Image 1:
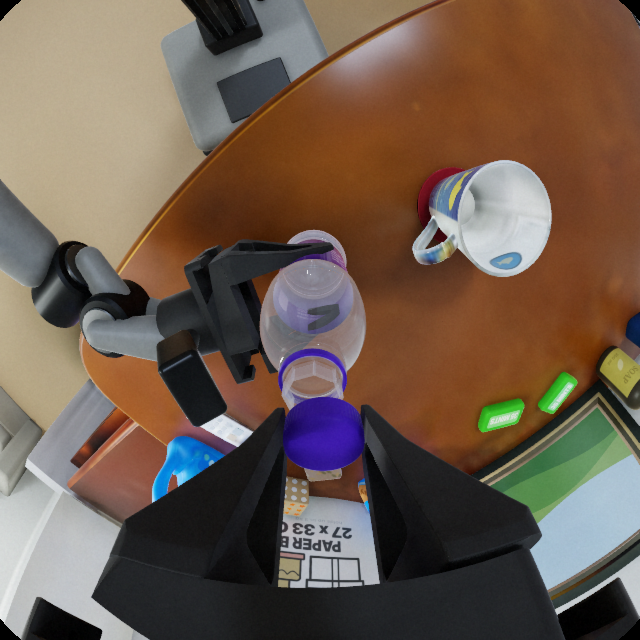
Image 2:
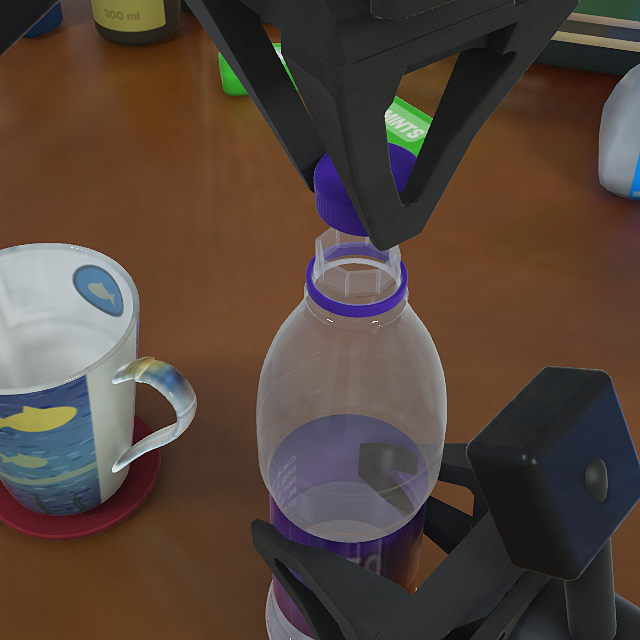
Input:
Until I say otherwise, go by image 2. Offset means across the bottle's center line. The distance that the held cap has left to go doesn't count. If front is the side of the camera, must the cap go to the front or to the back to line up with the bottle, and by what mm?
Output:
To the front, 7 mm.

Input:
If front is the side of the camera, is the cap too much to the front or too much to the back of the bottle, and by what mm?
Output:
Too much to the back, 7 mm.

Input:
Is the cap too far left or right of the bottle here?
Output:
right

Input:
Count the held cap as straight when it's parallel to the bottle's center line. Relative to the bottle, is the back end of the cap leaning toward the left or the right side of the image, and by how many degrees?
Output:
Toward the left side, 2 degrees

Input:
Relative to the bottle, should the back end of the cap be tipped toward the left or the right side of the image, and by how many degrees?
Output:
Toward the right side, 2 degrees

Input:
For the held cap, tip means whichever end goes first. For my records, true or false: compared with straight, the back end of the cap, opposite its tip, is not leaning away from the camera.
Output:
True

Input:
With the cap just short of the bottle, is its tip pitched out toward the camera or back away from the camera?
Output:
Back away from the camera
